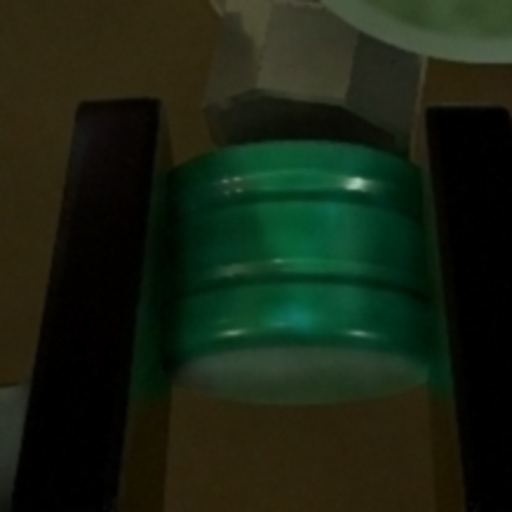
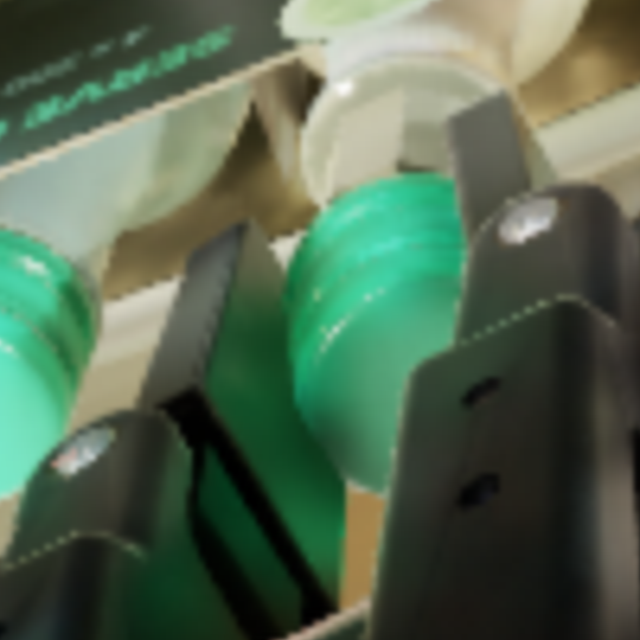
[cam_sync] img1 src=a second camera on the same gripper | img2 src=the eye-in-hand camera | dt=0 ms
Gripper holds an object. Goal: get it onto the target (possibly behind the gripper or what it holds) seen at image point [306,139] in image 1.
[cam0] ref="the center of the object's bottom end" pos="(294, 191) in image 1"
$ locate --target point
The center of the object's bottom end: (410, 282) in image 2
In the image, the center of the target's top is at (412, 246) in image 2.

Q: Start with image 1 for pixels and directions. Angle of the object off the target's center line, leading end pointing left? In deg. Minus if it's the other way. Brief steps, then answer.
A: Leading end at (294, 191)
10 mm back along its center line: (294, 297)
If it were straight, that would be at (275, 295)
The difference has a component of 19.3 px right
At about 11.41 px/mm, that's 19.3 / 11.41 = 1.7 mm
Its rear end leans asin(1.7 / 10) = 10° that way, so its leading end points left
So: 10
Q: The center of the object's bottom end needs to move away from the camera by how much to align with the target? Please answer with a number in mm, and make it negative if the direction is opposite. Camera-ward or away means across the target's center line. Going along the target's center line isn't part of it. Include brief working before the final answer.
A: Image 1: leading end at (294, 191), target at (306, 139)
Image 2: leading end at (410, 282), target at (412, 246)
Let g be the gap along the axis, d the offset away from image 1's camera, and s the offset to the right in image 1
s ≈ -0.2 mm
In image 1 it looks 4.8 mm out along the axis: 0.92 g + 0.4 d = 4.8
In image 2 it looks 3.5 mm out along the axis: 0.61 g + 0.72 d - 0.33 s = 3.5
Solving: g = 5.0 mm, d = 0.6 mm
So: -0.6
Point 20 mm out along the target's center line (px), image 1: (268, 348)
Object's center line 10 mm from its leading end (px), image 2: (423, 347)
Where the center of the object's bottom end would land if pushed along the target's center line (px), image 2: (412, 250)
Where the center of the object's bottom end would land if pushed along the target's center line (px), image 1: (303, 141)
